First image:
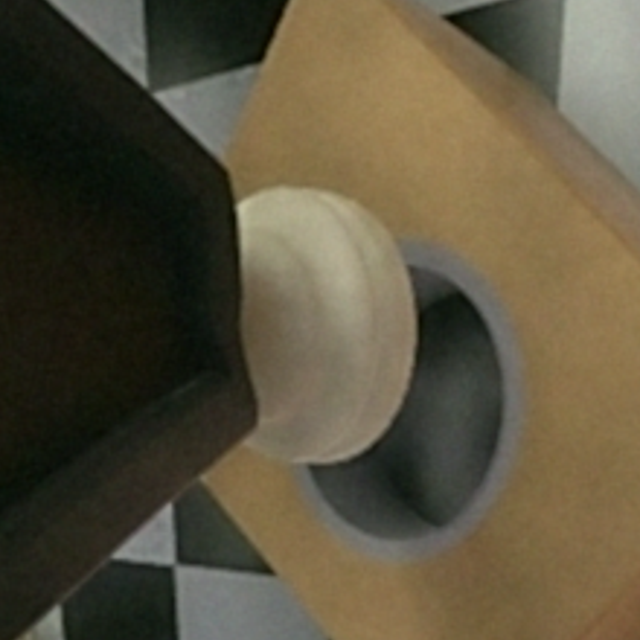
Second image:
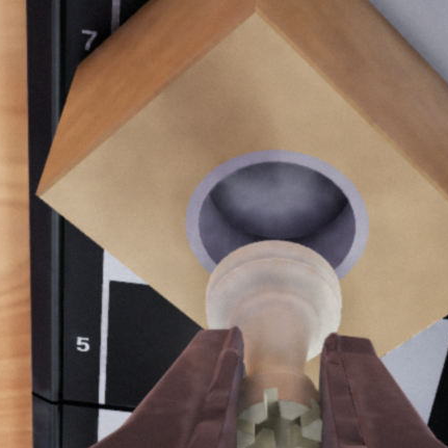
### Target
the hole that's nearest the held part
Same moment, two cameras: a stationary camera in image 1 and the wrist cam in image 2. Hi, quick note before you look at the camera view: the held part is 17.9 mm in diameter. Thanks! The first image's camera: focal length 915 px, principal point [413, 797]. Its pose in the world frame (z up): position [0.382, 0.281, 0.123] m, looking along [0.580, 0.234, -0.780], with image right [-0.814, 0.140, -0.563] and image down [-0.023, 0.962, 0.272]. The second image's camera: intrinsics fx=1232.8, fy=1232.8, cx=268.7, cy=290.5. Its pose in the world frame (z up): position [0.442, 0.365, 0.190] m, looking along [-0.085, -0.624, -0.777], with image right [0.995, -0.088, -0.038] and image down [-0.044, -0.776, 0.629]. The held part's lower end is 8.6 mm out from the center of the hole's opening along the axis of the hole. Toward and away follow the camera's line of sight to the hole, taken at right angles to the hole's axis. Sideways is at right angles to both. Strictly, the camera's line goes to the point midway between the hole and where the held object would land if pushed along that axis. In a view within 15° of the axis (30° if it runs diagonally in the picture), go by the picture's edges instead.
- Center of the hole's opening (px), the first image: [392, 409]
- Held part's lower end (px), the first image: [323, 335]
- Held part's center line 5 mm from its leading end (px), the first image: [276, 331]
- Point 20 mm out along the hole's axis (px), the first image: [220, 392]
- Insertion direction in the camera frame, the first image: [0.56, -0.27, 0.78]
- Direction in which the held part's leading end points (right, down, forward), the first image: [0.60, -0.31, 0.74]
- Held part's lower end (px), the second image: [273, 294]
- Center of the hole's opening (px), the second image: [276, 227]
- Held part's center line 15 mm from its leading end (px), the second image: [275, 366]
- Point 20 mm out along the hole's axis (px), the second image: [271, 322]
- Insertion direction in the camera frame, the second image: [0.04, -0.63, 0.78]
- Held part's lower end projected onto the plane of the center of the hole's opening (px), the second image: [275, 255]
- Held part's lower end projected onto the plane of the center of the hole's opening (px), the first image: [390, 348]
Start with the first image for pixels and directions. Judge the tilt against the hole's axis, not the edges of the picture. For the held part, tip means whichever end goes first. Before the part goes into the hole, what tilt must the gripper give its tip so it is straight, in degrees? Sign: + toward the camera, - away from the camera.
-2°
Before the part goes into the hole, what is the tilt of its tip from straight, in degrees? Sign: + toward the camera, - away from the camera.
+2°
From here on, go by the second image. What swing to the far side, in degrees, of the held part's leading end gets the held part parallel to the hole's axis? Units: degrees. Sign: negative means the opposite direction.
-3
